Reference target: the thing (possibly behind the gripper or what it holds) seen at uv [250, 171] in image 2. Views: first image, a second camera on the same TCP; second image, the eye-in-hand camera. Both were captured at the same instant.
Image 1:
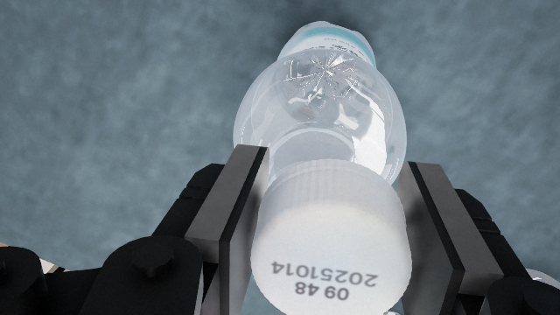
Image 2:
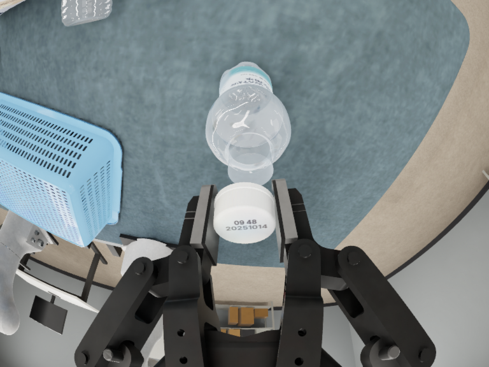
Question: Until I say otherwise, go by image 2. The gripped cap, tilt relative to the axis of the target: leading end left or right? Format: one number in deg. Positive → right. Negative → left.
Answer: +1
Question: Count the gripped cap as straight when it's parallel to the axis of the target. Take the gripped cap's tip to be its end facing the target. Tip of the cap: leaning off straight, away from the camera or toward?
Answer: Away
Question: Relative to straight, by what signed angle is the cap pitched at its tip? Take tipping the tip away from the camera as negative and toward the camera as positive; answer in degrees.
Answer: -2°
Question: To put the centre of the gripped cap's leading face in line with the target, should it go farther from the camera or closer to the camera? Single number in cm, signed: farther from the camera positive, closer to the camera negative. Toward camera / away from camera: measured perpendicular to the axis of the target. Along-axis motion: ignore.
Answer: -0.7
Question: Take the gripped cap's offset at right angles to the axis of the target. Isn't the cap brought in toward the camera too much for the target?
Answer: No
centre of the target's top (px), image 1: (311,204)
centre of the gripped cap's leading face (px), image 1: (329,223)
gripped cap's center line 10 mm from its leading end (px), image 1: (329,253)
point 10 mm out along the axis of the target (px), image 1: (308,226)
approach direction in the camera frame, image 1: [0.12, -0.41, 0.90]
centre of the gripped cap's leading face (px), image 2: (244,204)
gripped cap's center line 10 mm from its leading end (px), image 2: (244,219)
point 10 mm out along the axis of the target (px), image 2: (251,184)
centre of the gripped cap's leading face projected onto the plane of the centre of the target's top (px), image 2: (244,180)
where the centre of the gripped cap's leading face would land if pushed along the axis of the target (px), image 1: (330,184)
